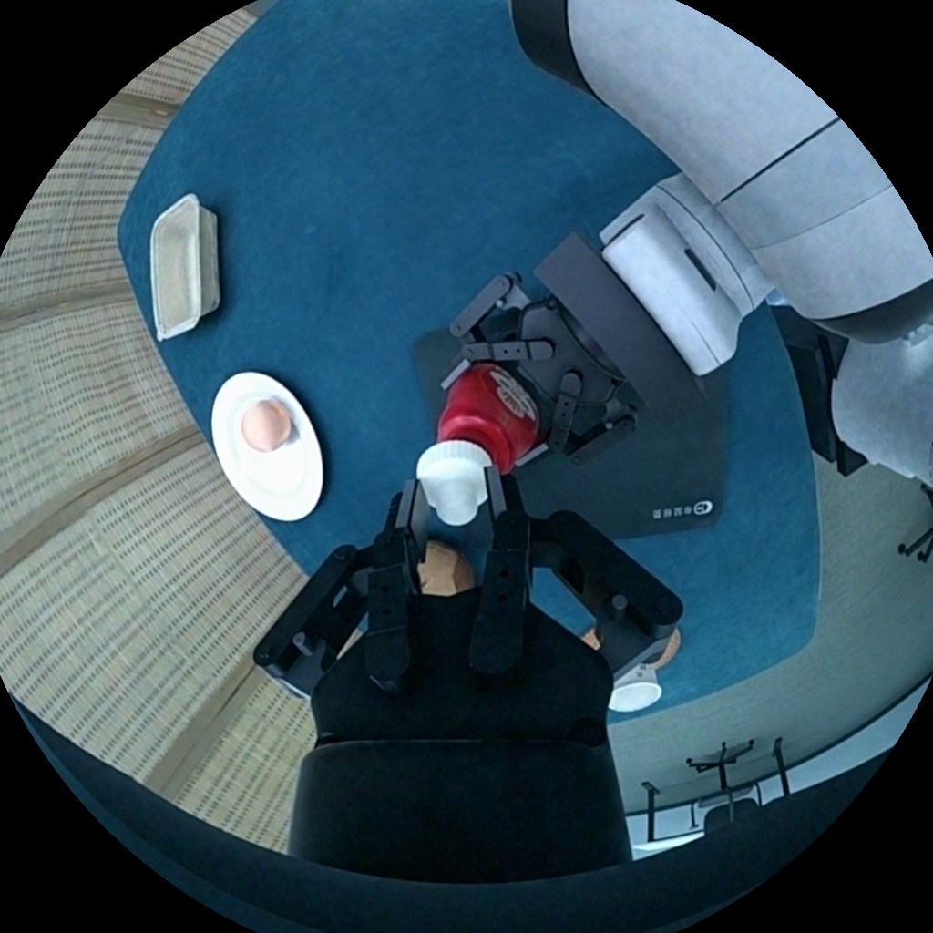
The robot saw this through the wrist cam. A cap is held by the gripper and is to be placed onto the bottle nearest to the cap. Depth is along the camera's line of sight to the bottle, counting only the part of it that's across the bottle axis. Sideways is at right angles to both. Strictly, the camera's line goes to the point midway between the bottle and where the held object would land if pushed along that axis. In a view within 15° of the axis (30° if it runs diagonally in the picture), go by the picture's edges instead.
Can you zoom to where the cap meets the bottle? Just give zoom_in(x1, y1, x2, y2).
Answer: zoom_in(410, 400, 530, 520)
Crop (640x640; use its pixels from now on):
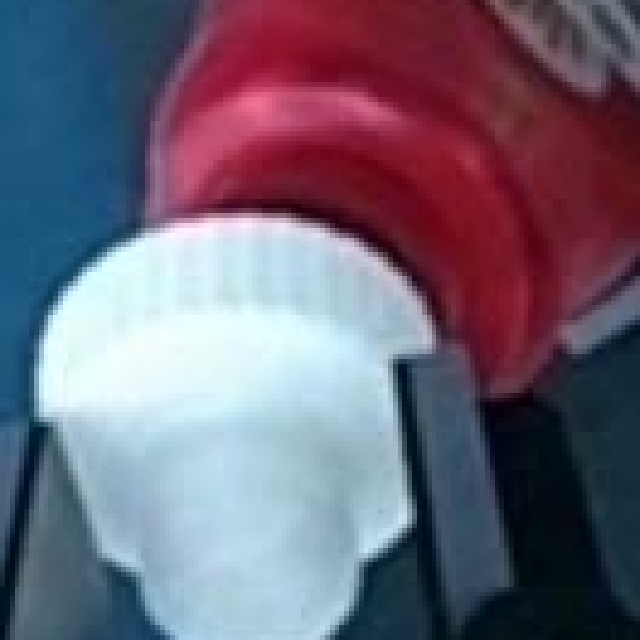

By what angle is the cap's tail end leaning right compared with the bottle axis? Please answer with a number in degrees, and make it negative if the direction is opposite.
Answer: 23

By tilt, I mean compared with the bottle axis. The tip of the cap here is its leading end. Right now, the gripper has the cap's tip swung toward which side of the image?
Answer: Left

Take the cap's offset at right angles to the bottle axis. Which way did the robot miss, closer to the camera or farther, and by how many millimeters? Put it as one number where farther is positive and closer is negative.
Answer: +2 mm

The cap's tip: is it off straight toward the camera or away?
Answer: Toward, by 9°.

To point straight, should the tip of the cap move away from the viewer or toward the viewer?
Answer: away

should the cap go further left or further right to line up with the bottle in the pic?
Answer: further right
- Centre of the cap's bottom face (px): [238, 369]
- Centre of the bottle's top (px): [302, 318]
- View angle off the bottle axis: 27°
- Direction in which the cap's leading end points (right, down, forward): [-0.06, -0.68, 0.73]
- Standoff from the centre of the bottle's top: 13 mm
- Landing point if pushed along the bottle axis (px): [271, 317]
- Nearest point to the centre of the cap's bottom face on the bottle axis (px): [272, 369]
